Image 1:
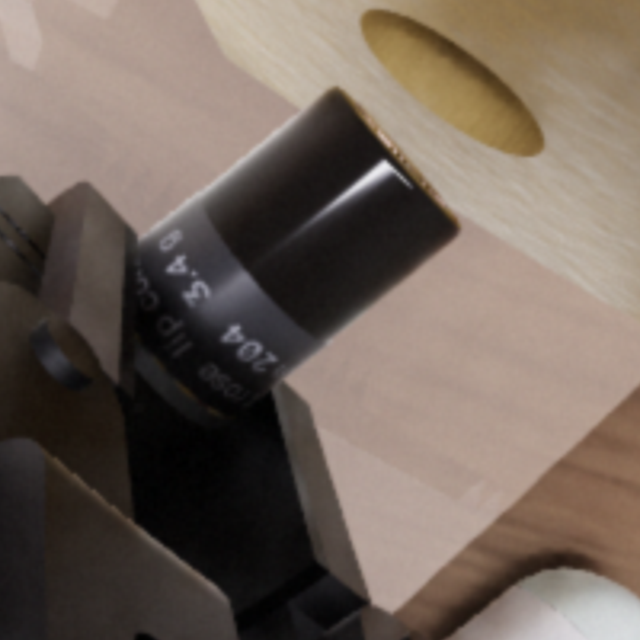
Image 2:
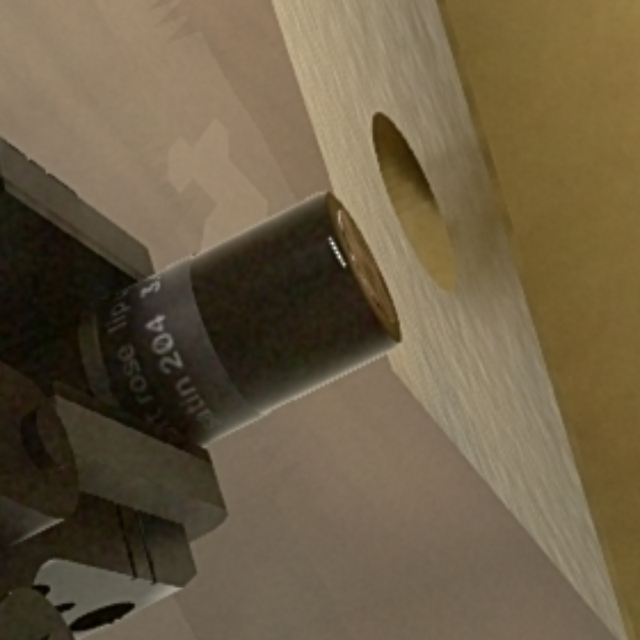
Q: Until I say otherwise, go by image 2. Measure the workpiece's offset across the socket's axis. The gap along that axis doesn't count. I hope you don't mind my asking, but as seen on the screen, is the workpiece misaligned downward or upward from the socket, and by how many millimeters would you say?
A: Downward, 4 mm
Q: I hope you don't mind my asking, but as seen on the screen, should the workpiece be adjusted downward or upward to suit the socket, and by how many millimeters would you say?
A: Upward, 4 mm
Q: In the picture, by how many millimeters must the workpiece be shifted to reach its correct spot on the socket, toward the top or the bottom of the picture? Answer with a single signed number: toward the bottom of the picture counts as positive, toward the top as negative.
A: -4 mm
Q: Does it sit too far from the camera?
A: Yes.
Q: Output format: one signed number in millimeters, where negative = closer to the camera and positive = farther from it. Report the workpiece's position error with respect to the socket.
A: 3
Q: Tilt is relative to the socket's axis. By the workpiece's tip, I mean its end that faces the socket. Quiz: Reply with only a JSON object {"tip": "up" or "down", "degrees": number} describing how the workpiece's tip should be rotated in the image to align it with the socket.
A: {"tip": "down", "degrees": 4}
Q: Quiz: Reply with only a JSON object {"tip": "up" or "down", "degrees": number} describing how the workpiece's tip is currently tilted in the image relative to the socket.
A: {"tip": "up", "degrees": 4}
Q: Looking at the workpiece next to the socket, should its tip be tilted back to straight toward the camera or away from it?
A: Its tip should be tilted back away from the camera.
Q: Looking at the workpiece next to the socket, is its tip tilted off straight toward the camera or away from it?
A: Its tip is tilted off toward the camera.
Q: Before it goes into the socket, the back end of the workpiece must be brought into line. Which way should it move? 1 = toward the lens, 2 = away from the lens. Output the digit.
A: 1
